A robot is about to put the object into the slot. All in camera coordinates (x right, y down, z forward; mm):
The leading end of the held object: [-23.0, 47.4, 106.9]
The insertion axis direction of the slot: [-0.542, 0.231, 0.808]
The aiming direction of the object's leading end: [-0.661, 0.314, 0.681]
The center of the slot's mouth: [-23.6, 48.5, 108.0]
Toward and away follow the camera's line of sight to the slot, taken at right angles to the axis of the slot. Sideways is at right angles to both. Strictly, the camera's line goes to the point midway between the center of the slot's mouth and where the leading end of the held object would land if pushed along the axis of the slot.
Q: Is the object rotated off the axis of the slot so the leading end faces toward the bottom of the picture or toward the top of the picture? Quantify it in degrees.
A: Down, 9°
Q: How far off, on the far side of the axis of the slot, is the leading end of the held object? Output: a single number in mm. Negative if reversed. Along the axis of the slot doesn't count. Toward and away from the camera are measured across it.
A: -0.5
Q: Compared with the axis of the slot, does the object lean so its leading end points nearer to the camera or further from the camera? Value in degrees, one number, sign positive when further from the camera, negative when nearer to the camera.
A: -6
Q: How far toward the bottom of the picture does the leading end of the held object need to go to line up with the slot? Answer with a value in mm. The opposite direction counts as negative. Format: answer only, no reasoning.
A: 0.5
